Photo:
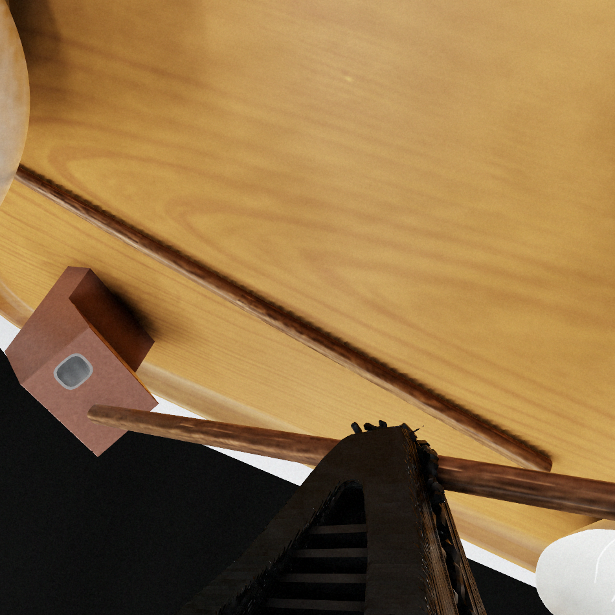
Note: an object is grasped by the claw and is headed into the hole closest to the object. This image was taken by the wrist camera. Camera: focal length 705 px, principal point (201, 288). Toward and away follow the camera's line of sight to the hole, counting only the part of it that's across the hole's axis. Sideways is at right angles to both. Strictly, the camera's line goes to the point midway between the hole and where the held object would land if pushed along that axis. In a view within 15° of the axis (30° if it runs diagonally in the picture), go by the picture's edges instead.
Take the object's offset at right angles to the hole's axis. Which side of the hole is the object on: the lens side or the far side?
the lens side
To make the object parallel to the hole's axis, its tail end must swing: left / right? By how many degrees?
21° left
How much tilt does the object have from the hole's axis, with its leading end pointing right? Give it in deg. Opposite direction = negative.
-21
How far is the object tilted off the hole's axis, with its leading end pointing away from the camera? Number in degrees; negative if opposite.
17
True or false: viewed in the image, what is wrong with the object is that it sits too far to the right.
False
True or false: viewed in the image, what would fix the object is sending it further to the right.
True
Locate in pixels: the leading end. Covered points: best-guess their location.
(95, 413)
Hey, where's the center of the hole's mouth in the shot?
(73, 371)
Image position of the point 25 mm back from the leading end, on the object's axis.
(133, 420)
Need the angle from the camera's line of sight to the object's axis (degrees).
28
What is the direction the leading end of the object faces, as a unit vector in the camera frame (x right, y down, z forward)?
[-0.59, 0.06, 0.80]
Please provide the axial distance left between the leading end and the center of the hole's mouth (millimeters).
31
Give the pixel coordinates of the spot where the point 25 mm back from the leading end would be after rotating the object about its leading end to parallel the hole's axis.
(120, 455)
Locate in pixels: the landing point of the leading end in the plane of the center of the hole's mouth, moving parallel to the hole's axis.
(68, 370)
